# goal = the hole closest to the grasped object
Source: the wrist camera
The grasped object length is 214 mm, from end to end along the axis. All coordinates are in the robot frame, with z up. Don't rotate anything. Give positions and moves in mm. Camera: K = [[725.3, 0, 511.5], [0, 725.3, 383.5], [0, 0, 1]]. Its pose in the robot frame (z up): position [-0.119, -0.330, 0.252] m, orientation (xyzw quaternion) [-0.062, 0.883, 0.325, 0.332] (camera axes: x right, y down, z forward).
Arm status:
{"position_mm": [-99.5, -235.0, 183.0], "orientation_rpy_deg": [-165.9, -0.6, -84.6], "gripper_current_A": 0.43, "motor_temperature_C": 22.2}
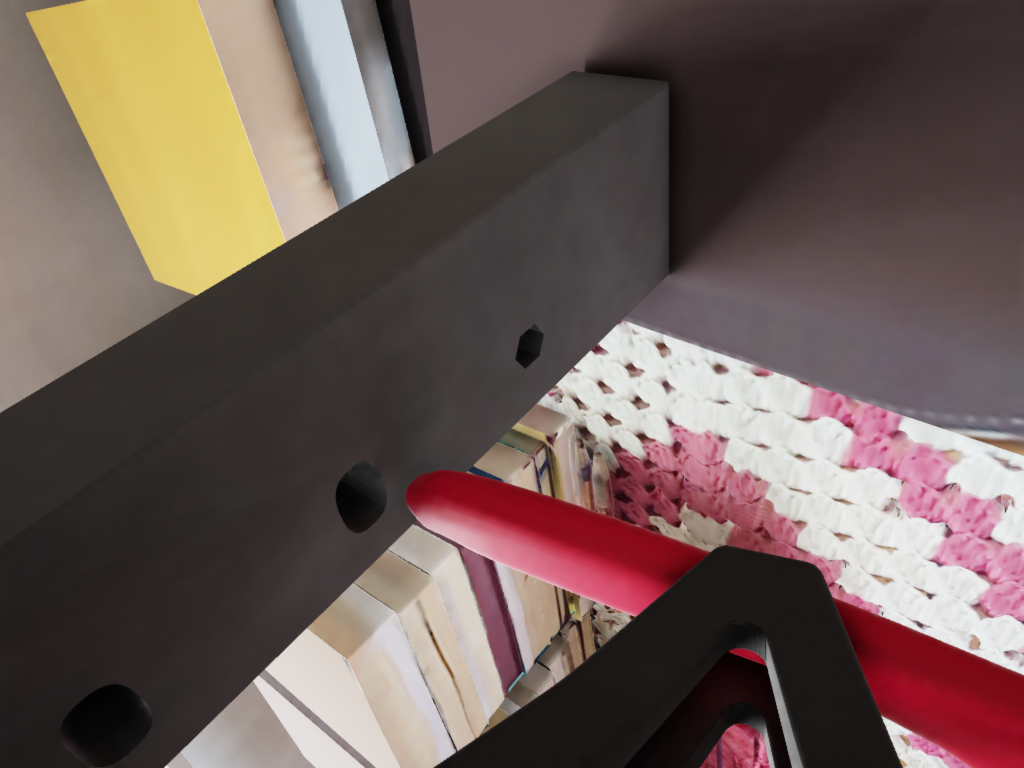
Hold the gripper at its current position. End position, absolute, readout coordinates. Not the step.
[-99.5, -235.0, 183.0]
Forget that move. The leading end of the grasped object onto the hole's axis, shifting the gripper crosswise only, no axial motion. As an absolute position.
[-99.5, -232.4, 188.9]
